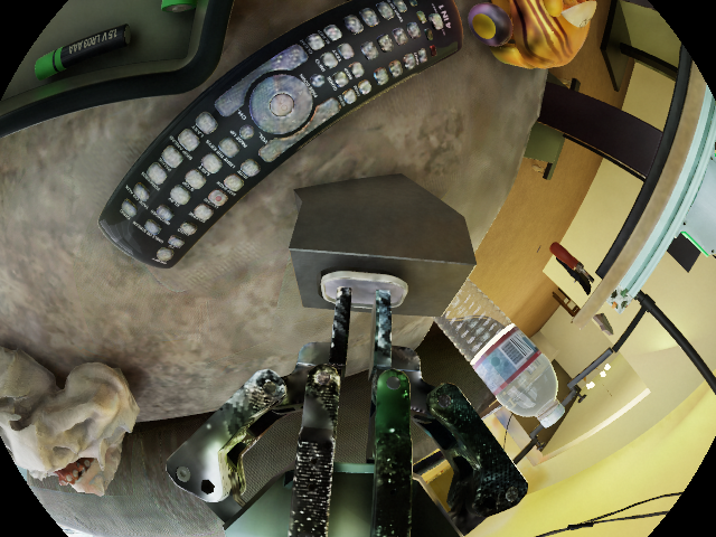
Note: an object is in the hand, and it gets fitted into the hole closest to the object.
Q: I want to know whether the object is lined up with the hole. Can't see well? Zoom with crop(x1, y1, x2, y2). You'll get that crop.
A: crop(260, 200, 470, 410)
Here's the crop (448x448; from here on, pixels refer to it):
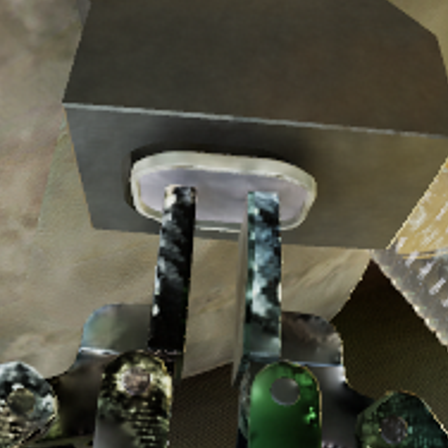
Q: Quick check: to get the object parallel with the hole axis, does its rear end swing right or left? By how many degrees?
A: right, 1°
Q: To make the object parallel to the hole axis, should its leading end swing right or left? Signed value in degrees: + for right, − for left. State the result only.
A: -1
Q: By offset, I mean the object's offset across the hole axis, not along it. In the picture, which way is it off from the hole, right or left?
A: right
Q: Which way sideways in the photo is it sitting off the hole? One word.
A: right
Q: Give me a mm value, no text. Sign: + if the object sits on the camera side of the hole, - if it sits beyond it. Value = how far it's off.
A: 5.9
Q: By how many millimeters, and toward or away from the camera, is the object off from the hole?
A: 5.9 mm toward the camera.
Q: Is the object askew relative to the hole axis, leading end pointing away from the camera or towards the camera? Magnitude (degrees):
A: towards, 8°
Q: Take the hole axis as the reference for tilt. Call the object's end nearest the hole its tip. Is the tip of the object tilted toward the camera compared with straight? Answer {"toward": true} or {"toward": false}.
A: {"toward": true}
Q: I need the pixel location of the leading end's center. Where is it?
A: (222, 189)
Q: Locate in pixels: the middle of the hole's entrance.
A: (209, 190)
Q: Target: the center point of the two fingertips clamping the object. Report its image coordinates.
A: (219, 217)
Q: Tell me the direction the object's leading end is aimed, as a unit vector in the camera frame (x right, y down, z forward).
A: [0.08, -0.88, 0.47]
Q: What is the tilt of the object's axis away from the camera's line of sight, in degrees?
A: 66°
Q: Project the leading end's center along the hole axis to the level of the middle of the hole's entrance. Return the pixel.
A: (222, 177)
